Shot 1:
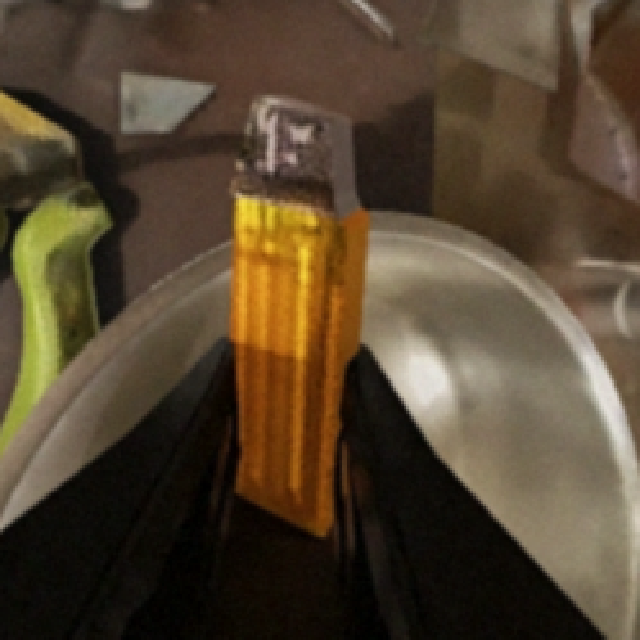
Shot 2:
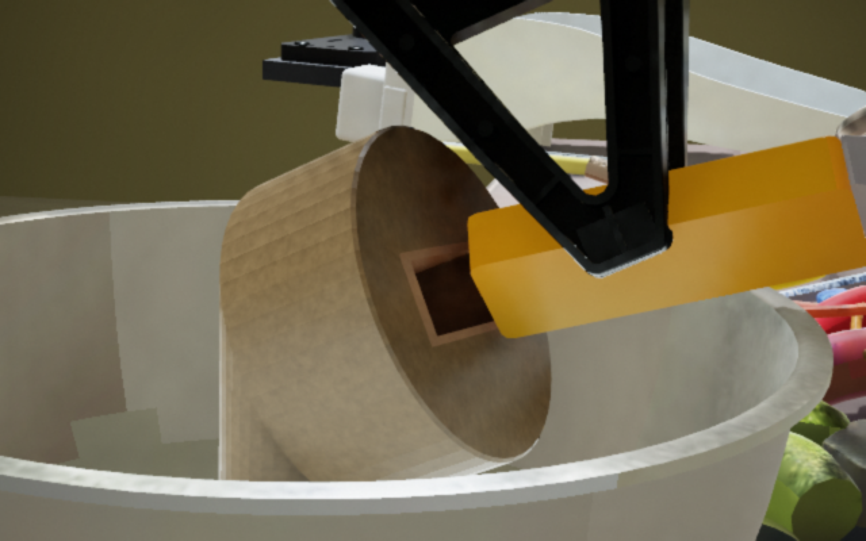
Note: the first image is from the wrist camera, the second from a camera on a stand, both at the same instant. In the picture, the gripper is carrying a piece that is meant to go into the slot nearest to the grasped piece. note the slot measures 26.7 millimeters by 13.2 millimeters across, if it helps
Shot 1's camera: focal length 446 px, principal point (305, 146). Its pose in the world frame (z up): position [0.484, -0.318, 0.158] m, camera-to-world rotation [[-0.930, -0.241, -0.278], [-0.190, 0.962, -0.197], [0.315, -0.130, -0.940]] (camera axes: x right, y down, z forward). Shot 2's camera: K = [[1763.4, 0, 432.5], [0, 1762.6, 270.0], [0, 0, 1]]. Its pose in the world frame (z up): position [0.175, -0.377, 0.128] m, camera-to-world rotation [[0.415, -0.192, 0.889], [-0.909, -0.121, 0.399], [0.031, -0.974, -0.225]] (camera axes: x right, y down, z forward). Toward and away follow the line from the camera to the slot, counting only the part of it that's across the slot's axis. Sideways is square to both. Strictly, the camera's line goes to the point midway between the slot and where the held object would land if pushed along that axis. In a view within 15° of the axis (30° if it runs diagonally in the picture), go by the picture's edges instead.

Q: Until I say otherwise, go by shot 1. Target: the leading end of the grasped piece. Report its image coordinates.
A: (283, 493)

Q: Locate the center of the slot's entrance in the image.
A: (294, 504)

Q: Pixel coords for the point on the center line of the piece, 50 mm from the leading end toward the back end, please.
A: (304, 270)

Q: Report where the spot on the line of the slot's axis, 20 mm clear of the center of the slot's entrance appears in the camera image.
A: (324, 434)

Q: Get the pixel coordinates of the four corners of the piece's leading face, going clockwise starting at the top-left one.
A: (253, 451), (342, 499), (320, 545), (224, 488)

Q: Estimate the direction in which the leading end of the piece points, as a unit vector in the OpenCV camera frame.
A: [-0.09, 0.98, 0.16]

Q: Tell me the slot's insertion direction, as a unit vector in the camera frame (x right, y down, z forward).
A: [-0.31, 0.92, 0.25]

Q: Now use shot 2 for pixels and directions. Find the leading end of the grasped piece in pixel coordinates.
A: (482, 281)

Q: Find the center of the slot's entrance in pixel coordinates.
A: (460, 290)

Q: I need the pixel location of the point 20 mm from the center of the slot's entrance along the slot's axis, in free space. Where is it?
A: (561, 249)

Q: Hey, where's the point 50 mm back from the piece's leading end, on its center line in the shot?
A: (773, 213)

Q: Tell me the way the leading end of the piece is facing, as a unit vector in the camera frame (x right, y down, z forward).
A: [-0.94, 0.22, 0.26]

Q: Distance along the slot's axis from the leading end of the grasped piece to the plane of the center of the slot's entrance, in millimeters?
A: 3 mm

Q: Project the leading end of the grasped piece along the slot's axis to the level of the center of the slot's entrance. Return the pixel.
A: (468, 286)

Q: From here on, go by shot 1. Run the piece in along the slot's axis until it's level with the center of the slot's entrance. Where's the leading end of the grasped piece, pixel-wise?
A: (279, 503)

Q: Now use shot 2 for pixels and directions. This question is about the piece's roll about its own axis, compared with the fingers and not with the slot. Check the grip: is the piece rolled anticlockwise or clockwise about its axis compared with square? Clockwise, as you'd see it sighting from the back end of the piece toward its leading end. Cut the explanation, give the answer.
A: clockwise

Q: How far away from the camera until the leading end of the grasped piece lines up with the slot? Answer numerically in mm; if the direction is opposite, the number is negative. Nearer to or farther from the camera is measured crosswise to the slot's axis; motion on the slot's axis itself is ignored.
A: -3

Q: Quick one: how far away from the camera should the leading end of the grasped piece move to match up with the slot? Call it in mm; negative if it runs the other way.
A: -3

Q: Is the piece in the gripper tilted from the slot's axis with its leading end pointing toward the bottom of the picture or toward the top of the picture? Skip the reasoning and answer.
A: up

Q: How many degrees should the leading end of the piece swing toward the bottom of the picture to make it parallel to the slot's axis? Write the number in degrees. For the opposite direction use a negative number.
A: 8

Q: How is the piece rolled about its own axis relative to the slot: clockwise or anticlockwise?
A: clockwise

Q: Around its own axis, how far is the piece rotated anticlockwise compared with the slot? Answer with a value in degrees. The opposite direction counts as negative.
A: -34

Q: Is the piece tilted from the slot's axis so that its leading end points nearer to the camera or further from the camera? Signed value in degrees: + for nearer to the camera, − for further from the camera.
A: 12

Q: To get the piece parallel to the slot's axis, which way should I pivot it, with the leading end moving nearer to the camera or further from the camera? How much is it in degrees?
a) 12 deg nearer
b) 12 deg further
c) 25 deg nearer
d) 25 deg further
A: b
